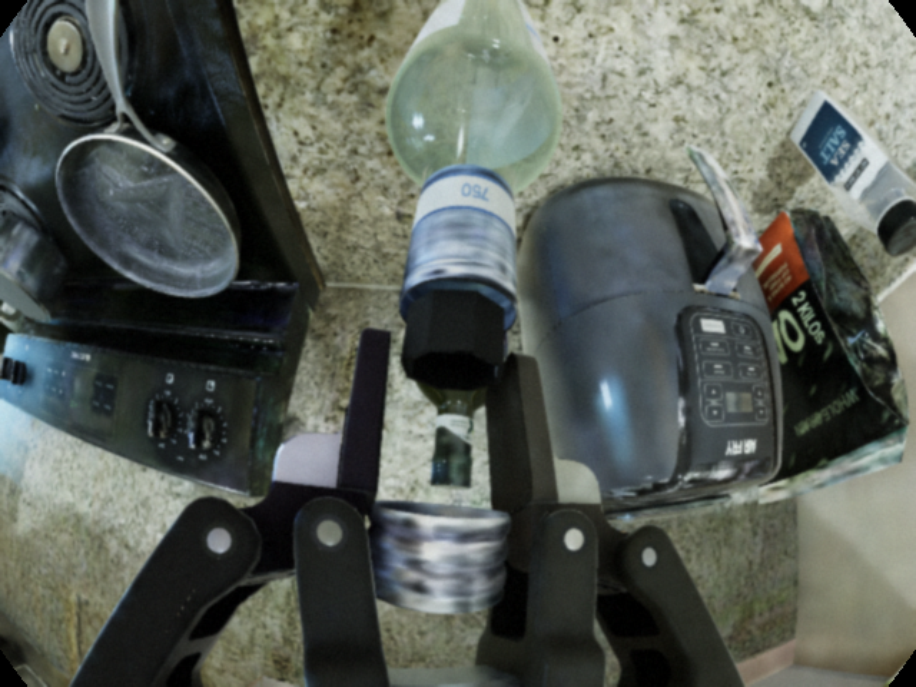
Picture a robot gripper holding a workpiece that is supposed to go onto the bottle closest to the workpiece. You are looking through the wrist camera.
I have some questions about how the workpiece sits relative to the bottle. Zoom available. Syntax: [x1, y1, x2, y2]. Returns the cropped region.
[200, 260, 620, 680]
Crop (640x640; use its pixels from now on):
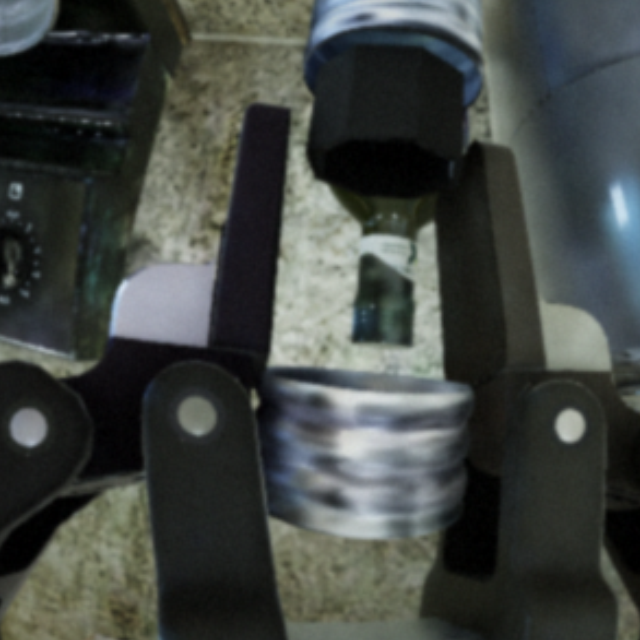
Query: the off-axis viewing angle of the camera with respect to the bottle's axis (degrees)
67
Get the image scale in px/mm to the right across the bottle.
6.7
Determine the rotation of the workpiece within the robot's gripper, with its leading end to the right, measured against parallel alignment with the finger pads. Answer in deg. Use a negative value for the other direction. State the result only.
0
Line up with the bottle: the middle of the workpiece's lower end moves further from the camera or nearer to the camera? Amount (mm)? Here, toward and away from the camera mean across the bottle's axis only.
1.9 mm nearer
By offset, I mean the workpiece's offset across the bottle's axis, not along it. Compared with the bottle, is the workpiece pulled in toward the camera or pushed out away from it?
Pushed out
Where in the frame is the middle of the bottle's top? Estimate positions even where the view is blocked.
x=385, y=170
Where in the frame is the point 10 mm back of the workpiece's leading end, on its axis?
x=359, y=449
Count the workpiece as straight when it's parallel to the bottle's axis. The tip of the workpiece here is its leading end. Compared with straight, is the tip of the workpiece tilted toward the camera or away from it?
The tip is tilted 8° toward the camera.
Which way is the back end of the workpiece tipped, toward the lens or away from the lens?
Away from the lens
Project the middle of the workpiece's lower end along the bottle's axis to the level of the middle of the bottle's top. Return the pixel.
x=382, y=175
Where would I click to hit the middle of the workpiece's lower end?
x=366, y=379
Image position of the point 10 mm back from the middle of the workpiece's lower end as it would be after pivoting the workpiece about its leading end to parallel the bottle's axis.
x=360, y=450
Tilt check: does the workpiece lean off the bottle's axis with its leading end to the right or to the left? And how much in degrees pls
1 deg right
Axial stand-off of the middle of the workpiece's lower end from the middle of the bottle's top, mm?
30.5 mm
